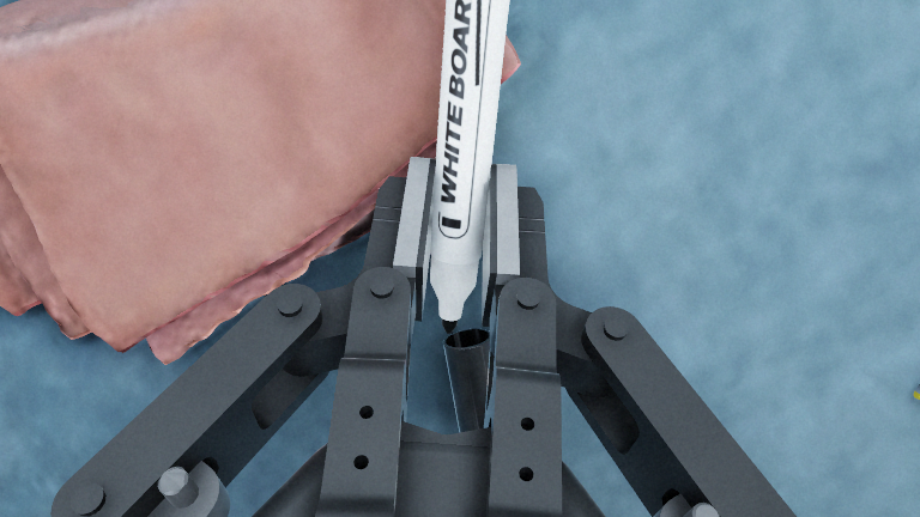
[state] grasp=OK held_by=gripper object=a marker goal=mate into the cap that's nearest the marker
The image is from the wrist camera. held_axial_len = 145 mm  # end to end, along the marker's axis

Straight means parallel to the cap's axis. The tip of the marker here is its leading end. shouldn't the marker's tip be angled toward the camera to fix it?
yes
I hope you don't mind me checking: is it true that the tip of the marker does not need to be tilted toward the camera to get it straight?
No
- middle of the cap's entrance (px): (467, 338)
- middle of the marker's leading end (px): (448, 332)
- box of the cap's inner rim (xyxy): [445, 329, 489, 347]
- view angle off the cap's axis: 68°
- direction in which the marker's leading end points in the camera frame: [-0.08, 0.88, 0.47]
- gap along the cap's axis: 4 mm
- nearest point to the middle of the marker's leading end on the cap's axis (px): (465, 327)
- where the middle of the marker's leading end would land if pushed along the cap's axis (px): (450, 343)
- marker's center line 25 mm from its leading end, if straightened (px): (433, 250)
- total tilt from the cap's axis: 19°
